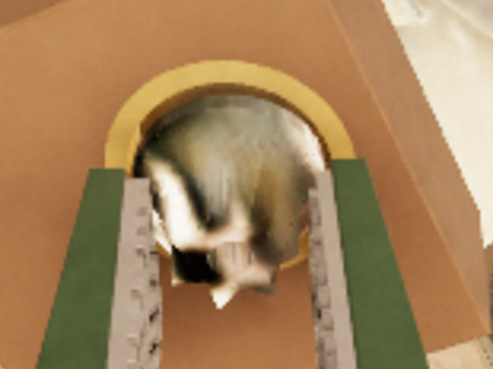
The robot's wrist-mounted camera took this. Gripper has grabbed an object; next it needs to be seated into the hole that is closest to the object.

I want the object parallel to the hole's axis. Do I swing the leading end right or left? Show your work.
Leading end at [229, 175]
10 mm back along its center line: [230, 220]
If it were straight, that would be at [221, 215]
The difference has a component of 9.4 px right
At about 7.5 px/mm, that's 9.4 / 7.5 = 1.3 mm
Its tail end leans asin(1.3 / 10) = 7° that way, so its leading end points left
Final answer: Right
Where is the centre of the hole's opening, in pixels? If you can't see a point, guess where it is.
[230, 173]
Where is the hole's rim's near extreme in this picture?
[247, 84]
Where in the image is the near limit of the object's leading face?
[244, 95]
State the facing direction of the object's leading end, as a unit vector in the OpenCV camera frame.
[-0.08, -0.62, 0.78]
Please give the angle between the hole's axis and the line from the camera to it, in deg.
33 deg
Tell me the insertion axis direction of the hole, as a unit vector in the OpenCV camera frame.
[0.03, -0.56, 0.83]
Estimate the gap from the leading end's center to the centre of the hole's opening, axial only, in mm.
3.2 mm
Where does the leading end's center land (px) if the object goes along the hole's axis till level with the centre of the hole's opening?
[231, 163]
